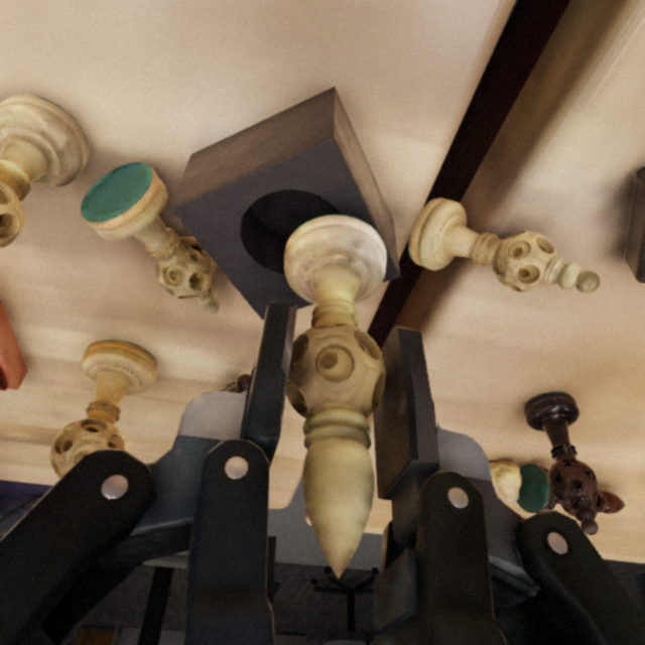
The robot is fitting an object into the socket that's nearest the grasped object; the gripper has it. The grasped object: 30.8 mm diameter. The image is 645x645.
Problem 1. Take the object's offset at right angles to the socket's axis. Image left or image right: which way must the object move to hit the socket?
Image left

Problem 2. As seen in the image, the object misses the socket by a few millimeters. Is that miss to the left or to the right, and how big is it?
To the right, 13.0 mm

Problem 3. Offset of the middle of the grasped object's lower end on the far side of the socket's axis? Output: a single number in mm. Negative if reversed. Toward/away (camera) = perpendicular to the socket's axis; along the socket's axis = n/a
1.5

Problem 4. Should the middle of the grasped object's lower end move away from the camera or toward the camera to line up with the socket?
Toward

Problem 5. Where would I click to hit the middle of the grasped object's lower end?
(335,254)

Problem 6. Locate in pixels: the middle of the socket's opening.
(293,236)

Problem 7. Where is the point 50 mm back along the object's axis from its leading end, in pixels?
(334,392)

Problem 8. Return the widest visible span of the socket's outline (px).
108 px

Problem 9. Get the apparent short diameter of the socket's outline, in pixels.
85 px

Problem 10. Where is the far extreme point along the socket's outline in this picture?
(293,276)

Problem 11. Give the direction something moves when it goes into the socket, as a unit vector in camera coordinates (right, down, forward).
[0.02, -0.74, 0.67]

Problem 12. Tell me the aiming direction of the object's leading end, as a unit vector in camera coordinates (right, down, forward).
[0.02, -0.75, 0.66]

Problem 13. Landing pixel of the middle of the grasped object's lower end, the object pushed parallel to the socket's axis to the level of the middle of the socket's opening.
(335,242)

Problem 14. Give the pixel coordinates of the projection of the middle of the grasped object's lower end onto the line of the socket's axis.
(292,248)
